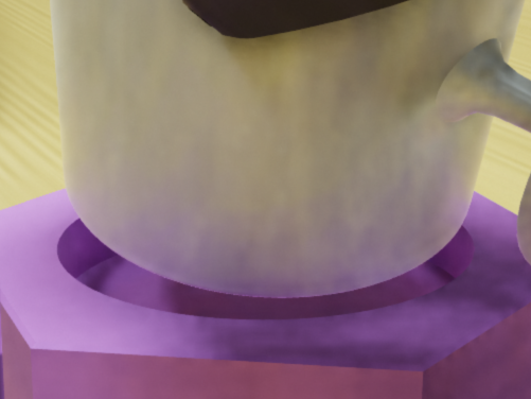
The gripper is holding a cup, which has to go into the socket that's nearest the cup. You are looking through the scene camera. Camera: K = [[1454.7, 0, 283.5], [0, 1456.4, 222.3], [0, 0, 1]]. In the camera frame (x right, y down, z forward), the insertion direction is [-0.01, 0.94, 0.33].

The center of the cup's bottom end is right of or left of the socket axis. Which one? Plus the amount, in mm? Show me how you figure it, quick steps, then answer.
Leading end at (268, 175), socket at (266, 240)
Gap along the axis ≈ 13.1 mm
Pushed straight in, it lands at (267, 239)
Its miss has a component of 0.8 px right
Scale that way ≈ 5.15 px/mm
Offset = 0.8 / 5.15 = 0.2 mm
Answer: Right, 0.2 mm
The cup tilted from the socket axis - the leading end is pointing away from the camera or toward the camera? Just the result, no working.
Away
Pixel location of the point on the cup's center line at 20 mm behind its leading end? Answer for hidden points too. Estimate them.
(277, 86)
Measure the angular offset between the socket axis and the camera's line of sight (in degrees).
70°
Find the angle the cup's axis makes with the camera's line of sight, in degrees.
55°
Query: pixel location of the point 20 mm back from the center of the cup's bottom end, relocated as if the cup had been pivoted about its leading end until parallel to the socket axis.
(269, 73)
